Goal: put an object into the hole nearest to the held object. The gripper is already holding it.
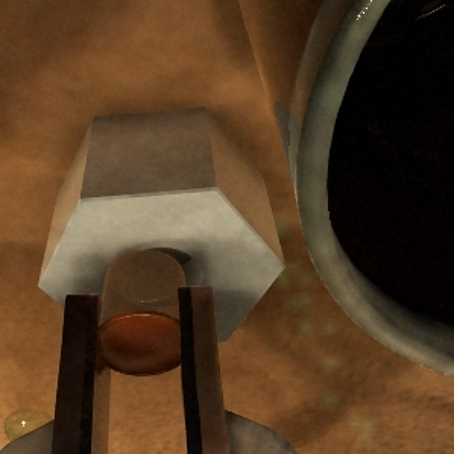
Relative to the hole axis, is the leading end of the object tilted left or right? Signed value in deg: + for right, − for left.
1
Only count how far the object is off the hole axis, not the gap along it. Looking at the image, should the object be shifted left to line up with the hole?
No
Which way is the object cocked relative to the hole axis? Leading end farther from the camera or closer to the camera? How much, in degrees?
Closer, 1°
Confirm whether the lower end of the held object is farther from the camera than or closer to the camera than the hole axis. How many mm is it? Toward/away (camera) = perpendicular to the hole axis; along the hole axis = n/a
Closer, 3 mm
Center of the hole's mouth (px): (160, 278)
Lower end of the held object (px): (145, 275)
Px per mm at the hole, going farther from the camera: 3.0
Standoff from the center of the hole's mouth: 2 mm
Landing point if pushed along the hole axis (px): (145, 270)
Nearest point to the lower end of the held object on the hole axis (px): (160, 283)
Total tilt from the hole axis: 1°
